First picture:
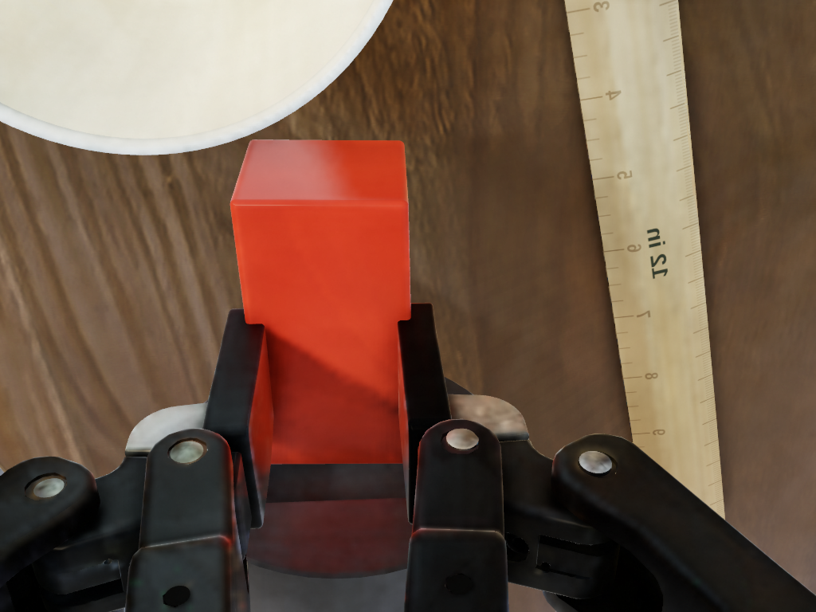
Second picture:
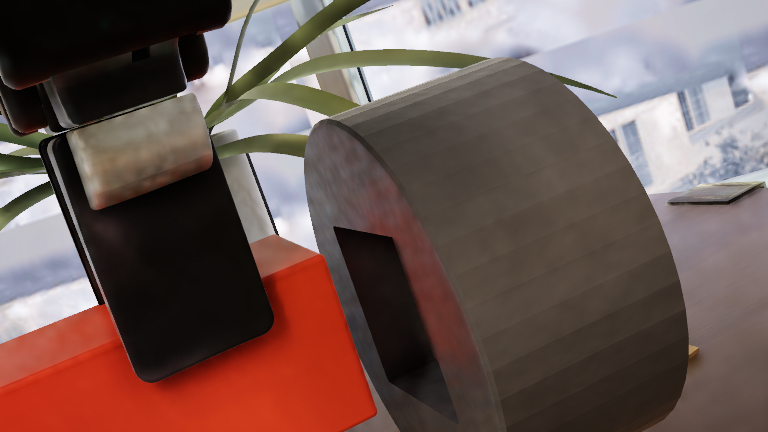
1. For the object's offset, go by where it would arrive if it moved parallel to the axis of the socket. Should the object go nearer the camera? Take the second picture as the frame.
No

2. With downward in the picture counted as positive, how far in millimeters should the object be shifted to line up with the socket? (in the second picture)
+4.7 mm
